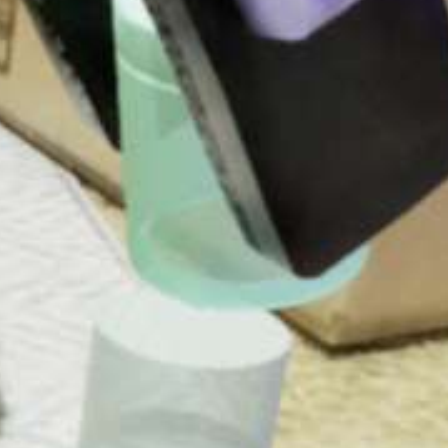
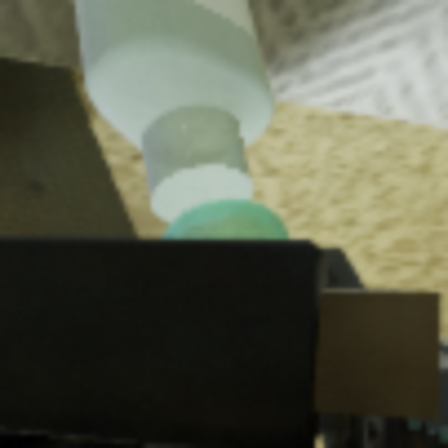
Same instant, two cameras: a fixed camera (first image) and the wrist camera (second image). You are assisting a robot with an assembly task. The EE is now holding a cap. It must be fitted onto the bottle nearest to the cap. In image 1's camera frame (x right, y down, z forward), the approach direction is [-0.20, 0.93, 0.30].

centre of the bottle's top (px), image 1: (195, 326)
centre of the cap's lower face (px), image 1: (249, 248)
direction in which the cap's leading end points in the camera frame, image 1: [-0.07, 0.86, 0.50]
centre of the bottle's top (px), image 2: (201, 196)
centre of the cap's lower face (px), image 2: (223, 246)
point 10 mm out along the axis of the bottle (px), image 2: (211, 245)
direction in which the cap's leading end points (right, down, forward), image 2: [0.00, -0.67, 0.74]
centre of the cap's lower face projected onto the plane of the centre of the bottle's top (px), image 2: (217, 221)
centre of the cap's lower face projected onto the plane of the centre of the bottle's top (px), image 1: (241, 300)

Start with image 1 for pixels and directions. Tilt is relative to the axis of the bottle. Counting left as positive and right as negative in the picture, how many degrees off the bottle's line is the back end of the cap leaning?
8°

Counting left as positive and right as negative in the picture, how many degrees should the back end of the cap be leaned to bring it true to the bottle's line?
-8°

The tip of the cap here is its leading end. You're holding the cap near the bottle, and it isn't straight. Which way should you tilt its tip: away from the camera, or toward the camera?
toward

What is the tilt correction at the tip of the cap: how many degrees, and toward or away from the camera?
12° toward the camera

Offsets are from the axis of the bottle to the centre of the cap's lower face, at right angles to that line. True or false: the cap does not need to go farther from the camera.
True

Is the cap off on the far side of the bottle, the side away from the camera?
Yes

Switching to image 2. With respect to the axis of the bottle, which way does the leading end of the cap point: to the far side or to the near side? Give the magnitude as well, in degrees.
far side, 14°

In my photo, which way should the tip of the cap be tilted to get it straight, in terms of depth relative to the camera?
Toward the camera

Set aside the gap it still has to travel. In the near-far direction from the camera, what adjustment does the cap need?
Move it nearer the camera.
